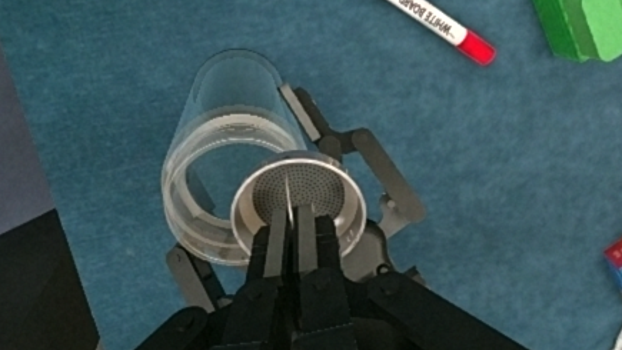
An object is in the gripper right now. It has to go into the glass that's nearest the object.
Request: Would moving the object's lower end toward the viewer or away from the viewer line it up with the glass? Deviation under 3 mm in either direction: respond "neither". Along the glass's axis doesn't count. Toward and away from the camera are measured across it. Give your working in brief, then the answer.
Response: Leading end at (298, 196), glass at (239, 204)
Gap along the axis ≈ 12.9 mm
Pushed straight in, it lands at (295, 183)
Its miss has a component of 12.0 px toward the viewer
Scale that way ≈ 2.1 px/mm
Offset = 12.0 / 2.1 = 5.7 mm
Final answer: away
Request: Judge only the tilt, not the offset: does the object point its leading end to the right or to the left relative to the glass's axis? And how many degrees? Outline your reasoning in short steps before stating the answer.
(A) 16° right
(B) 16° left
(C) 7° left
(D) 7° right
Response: Leading end at (298, 196)
10 mm back along its center line: (299, 211)
If it were straight, that would be at (302, 208)
The difference has a component of 3.4 px to the left
At about 2.6 px/mm, that's 3.4 / 2.6 = 1.3 mm
Its tail end leans asin(1.3 / 10) = 7° that way, so its leading end points to the right
Final answer: D
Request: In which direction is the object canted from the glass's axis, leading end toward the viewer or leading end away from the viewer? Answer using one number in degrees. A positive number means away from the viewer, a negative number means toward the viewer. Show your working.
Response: If it were straight, the object would be seen about 28° from end-on
It's seen about 34° from end-on
Its tail end leans 34 - 28 = 6° away from the viewer, so its leading end points toward the viewer
Final answer: -6
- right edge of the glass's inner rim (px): (304, 193)
